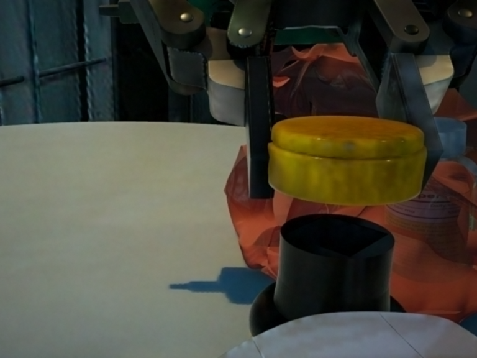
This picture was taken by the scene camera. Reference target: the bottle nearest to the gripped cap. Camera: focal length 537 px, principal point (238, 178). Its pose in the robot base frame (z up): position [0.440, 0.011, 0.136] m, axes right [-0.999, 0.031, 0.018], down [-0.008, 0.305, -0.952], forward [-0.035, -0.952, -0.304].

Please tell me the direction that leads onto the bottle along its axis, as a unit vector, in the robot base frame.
[0.00, 0.00, -1.00]
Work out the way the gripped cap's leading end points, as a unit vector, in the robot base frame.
[-0.01, 0.04, -1.00]
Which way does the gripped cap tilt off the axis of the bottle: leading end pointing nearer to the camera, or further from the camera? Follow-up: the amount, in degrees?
Nearer, 2°
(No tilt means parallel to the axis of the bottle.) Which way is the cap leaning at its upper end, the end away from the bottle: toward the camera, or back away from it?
Back away from it
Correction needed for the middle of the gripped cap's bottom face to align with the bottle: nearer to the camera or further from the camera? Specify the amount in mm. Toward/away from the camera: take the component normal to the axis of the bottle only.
Further, 2.2 mm
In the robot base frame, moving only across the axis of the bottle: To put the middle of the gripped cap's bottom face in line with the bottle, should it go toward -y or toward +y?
-y
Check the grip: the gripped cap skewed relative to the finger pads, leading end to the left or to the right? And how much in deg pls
Left, 2°
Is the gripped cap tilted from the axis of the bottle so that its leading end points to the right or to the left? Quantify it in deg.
Right, 1°
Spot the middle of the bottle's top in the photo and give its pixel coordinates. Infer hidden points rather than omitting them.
(336, 233)
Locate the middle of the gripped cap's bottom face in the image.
(342, 182)
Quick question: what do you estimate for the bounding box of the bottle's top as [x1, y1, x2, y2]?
[280, 213, 395, 258]
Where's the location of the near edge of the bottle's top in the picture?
(334, 258)
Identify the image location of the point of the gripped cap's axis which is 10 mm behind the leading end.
(345, 145)
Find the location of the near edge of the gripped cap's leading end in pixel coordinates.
(341, 205)
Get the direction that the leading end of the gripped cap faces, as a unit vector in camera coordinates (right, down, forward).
[-0.01, 0.96, 0.26]
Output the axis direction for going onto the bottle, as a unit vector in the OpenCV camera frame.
[-0.02, 0.95, 0.30]
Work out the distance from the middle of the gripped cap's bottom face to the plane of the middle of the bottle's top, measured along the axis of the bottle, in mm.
15.8 mm
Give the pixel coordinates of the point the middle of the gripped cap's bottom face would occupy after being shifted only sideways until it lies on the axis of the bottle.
(341, 180)
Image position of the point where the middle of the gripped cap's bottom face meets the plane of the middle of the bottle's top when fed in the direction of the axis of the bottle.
(338, 236)
